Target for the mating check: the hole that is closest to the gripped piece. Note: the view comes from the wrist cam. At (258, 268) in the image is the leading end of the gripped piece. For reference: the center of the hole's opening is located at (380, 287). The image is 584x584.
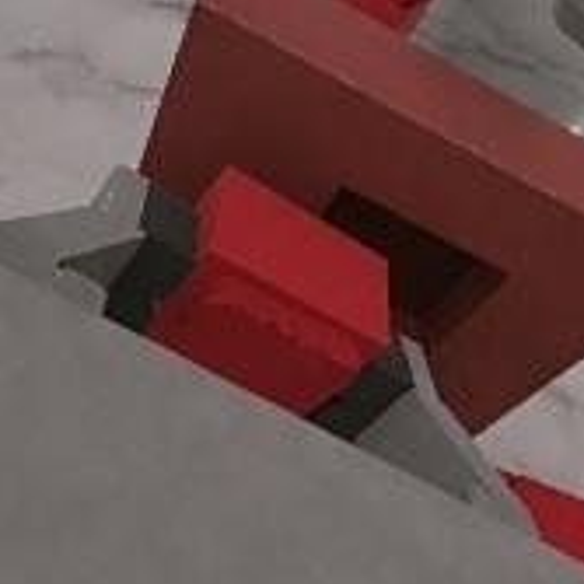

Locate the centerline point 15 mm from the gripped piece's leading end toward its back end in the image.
(248, 334)
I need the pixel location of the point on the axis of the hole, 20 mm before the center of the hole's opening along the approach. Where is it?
(360, 372)
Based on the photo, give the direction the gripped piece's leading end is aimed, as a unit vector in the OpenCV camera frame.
[0.09, -0.71, 0.70]
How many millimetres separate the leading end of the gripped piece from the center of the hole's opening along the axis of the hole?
6.4 mm
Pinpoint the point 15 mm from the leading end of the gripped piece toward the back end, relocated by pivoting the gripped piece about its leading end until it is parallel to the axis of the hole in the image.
(231, 330)
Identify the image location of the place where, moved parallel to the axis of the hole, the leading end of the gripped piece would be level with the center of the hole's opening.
(268, 245)
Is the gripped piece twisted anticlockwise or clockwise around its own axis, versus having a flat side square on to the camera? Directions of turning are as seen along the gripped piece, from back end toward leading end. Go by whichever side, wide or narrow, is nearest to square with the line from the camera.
Clockwise
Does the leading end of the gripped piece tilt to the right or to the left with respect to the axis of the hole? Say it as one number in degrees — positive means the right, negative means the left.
-10.3
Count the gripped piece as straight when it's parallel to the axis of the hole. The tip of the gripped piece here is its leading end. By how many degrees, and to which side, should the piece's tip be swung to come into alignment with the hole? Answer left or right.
10.3 degrees, right
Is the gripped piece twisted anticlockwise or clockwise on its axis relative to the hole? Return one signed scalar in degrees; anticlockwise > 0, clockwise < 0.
-11.5
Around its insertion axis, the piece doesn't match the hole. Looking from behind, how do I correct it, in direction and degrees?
Counter-clockwise by 11.5°
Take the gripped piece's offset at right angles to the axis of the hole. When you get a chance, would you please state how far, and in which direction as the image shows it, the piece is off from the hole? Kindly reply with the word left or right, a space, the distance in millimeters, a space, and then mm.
left 21.6 mm
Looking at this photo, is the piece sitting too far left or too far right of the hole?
It's sitting too far left.
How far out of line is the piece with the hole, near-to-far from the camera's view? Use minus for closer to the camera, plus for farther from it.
-1.4 mm
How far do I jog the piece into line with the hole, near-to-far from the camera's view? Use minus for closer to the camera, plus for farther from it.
+1.4 mm
